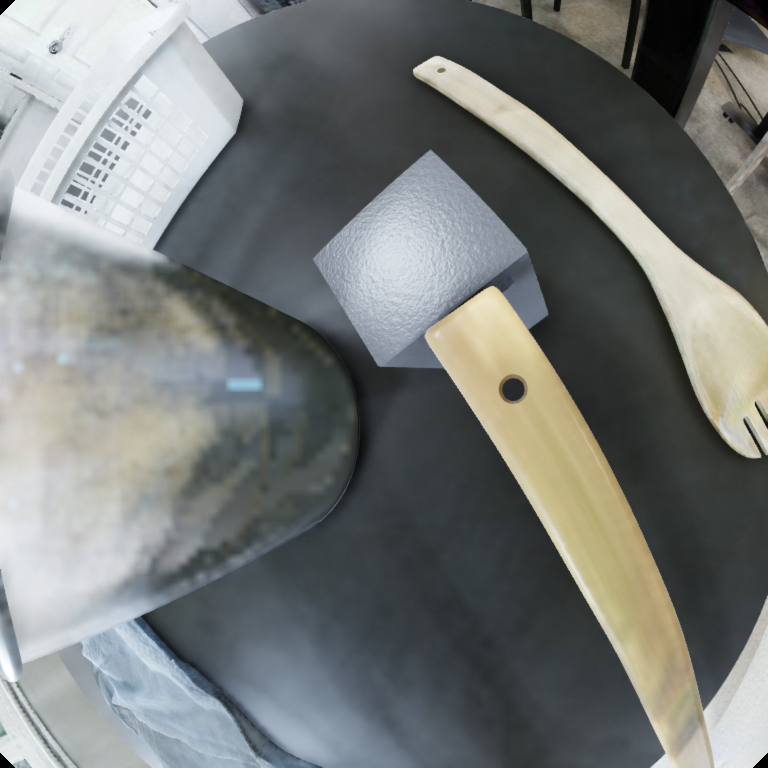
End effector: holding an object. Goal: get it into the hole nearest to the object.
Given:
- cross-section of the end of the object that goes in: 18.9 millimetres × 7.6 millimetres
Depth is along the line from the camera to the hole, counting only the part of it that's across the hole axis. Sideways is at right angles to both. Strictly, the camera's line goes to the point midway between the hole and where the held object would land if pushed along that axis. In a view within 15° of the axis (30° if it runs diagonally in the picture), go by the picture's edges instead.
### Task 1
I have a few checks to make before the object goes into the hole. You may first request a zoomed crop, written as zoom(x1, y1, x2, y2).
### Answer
zoom(240, 220, 620, 600)
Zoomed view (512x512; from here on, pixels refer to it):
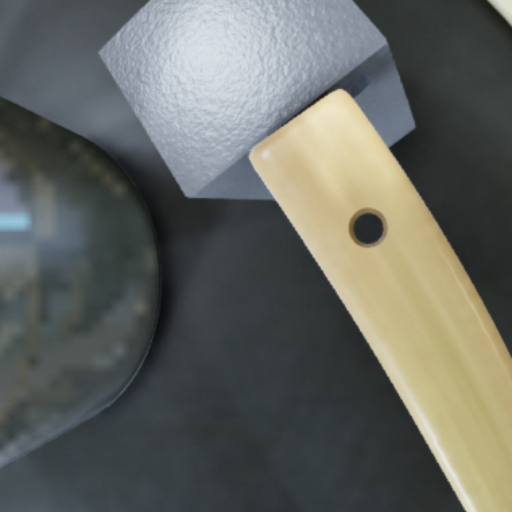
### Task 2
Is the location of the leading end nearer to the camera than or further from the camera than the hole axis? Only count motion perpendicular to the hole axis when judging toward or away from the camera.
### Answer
Nearer
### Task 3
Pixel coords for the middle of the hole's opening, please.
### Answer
(323, 112)
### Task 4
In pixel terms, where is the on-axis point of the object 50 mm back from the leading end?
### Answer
(466, 395)
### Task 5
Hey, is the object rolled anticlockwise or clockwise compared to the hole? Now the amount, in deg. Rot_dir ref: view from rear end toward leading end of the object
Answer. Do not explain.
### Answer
Clockwise, 8.7°
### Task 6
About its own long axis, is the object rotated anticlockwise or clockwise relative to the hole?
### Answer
Clockwise
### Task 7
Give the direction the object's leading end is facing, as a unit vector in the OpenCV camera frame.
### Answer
[-0.50, -0.83, 0.23]
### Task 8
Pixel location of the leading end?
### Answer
(294, 120)
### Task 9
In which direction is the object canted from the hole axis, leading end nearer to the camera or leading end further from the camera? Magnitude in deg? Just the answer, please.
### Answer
Nearer, 0.4°
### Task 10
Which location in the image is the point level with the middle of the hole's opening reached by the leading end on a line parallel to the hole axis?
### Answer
(290, 115)
